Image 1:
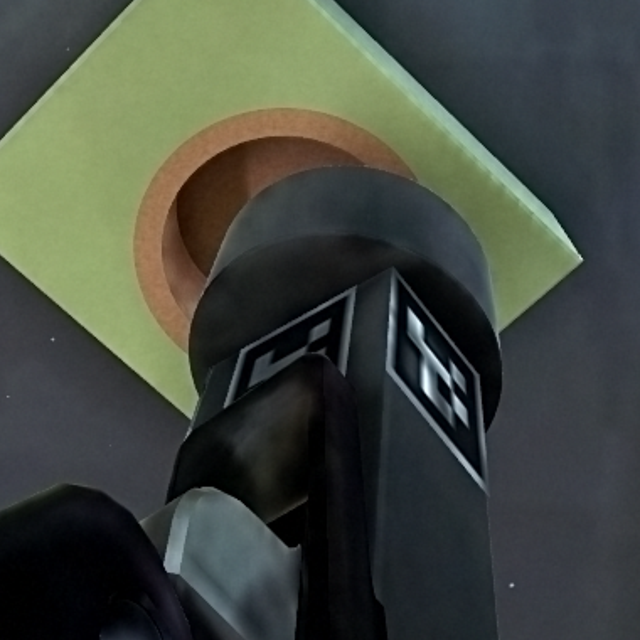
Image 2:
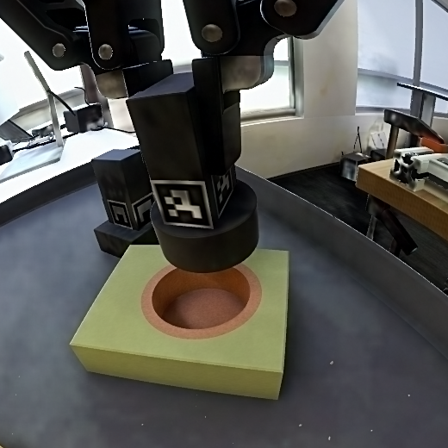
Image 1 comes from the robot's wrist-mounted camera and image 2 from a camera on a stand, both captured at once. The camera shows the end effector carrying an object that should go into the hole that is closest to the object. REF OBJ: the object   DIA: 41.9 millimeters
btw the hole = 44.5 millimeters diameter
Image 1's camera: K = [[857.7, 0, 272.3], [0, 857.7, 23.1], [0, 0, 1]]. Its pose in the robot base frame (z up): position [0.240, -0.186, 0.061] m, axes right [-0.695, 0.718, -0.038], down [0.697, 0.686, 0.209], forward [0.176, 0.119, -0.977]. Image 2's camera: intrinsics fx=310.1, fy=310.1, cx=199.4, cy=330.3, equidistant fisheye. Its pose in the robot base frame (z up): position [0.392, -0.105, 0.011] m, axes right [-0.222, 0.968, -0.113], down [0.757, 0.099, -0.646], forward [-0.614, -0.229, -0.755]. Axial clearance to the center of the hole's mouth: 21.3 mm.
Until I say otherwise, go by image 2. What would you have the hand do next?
Swing the object's back end 4° right and 8° away from the camera, pivoting on its leading end. Move the object 7.0 mm left and 9.8 mm towards the camera. Then slide it straight in.
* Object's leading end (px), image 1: [351, 287]
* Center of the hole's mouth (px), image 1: [284, 253]
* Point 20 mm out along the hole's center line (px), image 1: [281, 313]
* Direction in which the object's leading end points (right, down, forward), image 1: [0.16, -0.30, 0.94]
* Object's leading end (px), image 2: [209, 237]
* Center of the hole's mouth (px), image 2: [200, 291]
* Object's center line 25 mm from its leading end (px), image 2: [199, 188]
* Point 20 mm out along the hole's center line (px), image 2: [195, 255]
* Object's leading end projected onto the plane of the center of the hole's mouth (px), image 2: [213, 275]
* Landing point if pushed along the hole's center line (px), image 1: [345, 226]
